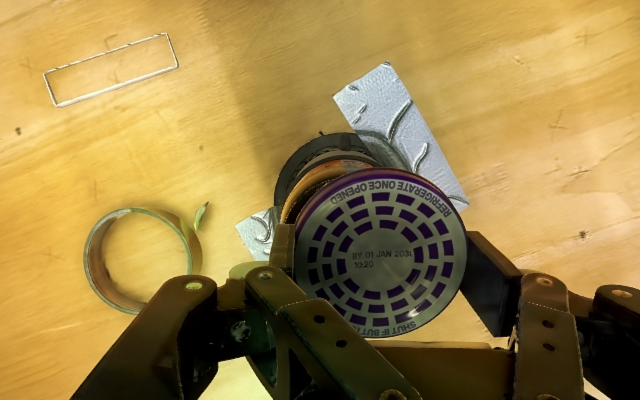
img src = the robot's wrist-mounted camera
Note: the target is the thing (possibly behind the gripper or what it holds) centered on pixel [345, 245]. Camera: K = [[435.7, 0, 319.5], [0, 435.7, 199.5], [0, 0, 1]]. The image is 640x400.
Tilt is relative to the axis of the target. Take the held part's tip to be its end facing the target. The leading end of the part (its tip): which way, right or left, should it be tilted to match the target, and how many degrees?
Right, 5°
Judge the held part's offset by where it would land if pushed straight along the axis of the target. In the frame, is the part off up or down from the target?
up
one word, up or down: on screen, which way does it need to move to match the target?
down
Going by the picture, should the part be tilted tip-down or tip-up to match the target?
tip-down
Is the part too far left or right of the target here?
right
